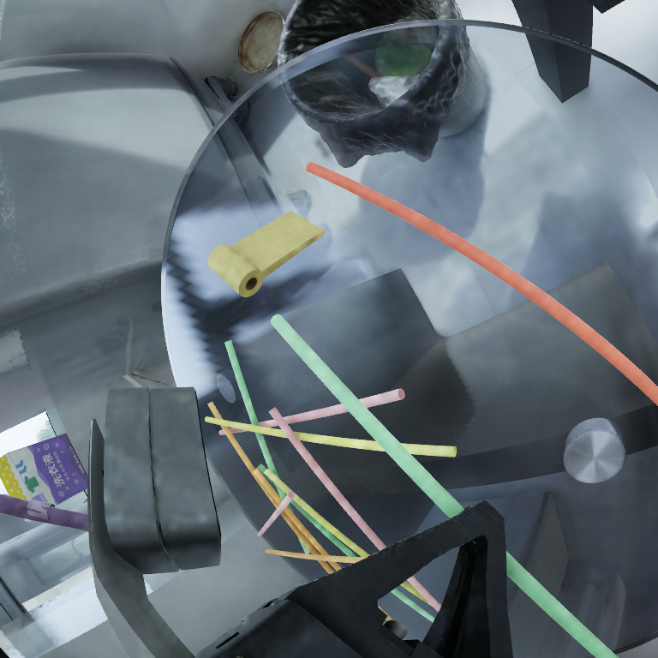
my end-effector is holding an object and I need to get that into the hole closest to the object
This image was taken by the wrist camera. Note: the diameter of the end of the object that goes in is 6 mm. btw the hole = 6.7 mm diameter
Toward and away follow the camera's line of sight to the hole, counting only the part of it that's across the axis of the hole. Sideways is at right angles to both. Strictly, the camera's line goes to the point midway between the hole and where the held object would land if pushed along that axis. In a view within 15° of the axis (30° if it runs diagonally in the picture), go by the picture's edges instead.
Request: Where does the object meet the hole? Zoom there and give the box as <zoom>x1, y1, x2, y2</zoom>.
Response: <zoom>230, 250, 340, 360</zoom>
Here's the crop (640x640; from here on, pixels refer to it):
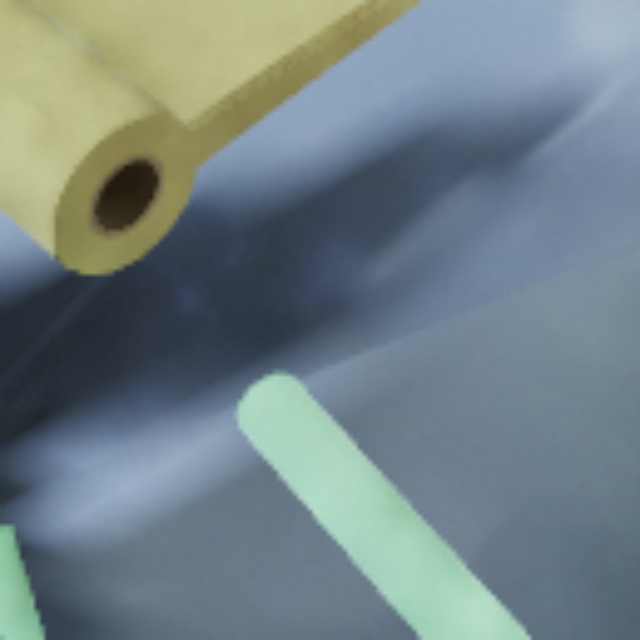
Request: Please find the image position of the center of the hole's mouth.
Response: (126, 196)
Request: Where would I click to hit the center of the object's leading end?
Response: (267, 403)
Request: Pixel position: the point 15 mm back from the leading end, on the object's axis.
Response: (371, 520)
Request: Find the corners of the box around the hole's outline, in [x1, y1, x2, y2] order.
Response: [94, 161, 158, 230]
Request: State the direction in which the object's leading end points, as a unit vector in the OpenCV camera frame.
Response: [-0.62, -0.61, 0.49]
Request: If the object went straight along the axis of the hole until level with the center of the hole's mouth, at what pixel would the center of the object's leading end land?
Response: (132, 285)
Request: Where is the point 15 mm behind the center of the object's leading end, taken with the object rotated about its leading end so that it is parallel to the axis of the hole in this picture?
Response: (393, 512)
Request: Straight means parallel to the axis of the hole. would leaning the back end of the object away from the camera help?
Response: yes
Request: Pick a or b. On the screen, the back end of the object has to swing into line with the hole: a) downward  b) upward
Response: b
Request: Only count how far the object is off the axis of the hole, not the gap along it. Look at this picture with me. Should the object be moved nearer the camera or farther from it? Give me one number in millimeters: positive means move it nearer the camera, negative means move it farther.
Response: +9 mm
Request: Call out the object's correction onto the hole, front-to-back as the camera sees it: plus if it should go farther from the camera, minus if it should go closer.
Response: -9 mm
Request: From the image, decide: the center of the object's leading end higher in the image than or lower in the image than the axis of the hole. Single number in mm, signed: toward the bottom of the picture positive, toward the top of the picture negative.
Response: 5
